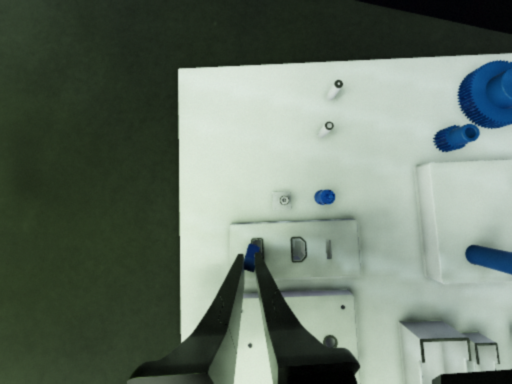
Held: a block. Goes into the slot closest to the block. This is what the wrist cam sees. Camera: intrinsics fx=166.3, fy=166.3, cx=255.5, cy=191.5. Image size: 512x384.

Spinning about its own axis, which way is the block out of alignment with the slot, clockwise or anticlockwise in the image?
It's out clockwise.
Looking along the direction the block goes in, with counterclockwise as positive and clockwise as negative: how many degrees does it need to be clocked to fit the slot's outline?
19°
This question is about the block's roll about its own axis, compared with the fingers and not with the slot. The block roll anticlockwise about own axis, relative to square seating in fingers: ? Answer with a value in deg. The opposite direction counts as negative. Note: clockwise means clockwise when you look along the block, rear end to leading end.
-21
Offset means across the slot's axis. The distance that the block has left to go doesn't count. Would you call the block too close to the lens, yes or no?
No
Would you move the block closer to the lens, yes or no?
Yes
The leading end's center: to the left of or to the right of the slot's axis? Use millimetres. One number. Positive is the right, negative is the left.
-5.5
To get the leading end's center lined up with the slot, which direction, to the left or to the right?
right
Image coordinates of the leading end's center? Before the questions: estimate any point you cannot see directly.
(251, 253)
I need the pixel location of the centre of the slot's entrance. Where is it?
(257, 251)
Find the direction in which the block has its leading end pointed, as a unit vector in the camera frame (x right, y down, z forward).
[0.01, 0.07, 1.00]
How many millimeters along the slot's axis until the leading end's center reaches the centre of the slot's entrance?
Hard to tell from this far: probably 0 to 8 mm. A closer look would settle it.
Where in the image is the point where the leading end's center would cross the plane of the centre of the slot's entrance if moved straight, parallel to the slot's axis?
(251, 253)
